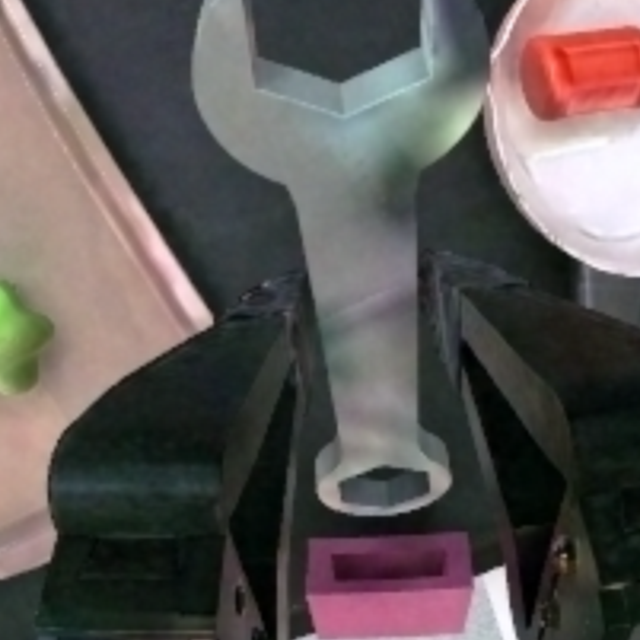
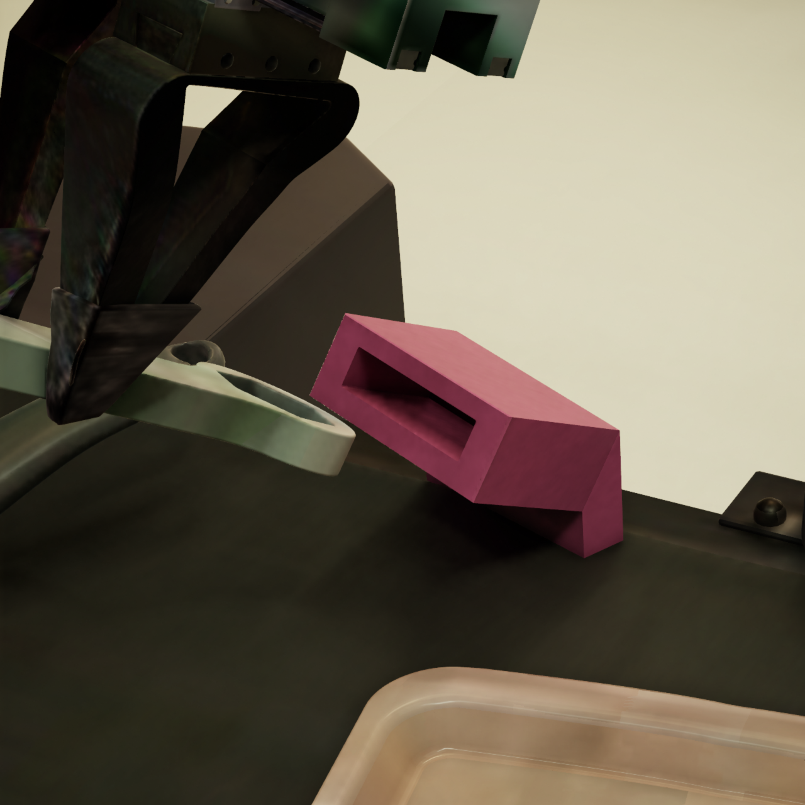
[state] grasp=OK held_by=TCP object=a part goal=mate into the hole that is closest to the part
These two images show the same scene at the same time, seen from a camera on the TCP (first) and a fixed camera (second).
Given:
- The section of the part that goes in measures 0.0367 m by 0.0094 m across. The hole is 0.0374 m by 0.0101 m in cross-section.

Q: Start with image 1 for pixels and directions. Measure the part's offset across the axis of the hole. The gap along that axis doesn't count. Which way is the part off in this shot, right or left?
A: It's off to the left.
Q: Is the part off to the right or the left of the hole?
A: It's off to the left.
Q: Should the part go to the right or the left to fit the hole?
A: It should go to the right.
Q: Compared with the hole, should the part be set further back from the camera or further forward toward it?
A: Further forward
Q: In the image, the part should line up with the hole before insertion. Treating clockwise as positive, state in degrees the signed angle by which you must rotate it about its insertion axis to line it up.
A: +3.0°
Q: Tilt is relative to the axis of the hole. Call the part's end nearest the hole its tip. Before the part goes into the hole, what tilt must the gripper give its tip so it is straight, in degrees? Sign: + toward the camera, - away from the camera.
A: +5.9°
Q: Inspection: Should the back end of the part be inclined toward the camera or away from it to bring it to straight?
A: The back end should be inclined 5.9° away from the camera.
